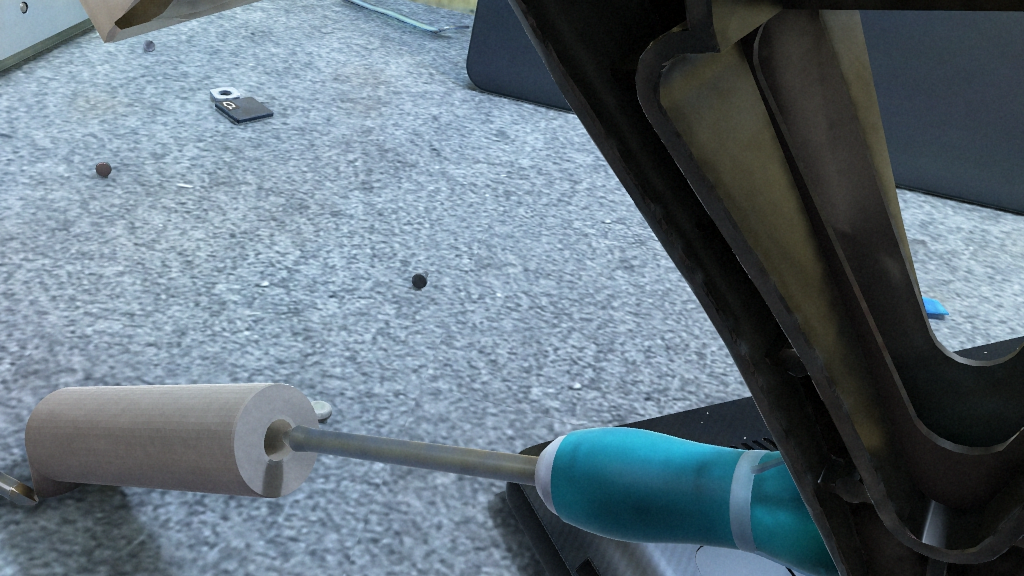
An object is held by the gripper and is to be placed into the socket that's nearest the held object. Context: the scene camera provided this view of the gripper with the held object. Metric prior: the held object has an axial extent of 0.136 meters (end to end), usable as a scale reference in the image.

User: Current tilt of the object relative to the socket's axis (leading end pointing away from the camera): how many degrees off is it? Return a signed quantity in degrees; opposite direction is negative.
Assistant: +1

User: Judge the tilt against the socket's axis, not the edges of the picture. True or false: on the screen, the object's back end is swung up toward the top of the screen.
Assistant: False

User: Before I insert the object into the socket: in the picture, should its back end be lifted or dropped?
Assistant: Lifted

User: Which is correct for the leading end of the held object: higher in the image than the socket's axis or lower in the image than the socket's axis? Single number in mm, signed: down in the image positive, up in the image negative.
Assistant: -0.6

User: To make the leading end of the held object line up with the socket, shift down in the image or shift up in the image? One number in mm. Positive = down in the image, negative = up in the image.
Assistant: +0.6

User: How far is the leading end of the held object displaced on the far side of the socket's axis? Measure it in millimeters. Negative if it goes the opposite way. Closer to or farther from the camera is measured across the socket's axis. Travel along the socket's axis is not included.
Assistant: -0.4

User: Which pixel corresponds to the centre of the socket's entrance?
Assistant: [279, 440]

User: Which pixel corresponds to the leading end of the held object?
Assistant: [286, 436]

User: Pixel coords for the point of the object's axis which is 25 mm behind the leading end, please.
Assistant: [401, 450]

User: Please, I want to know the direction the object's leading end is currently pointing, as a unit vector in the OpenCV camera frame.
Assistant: [-0.83, 0.01, 0.56]

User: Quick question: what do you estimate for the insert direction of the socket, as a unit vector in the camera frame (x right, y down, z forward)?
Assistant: [-0.84, 0.07, 0.54]

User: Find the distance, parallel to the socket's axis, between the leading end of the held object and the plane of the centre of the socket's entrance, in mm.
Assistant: 2.1 mm

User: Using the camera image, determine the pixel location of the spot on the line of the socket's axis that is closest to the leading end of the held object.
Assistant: [288, 440]

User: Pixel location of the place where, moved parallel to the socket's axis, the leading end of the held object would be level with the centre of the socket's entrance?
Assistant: [277, 436]
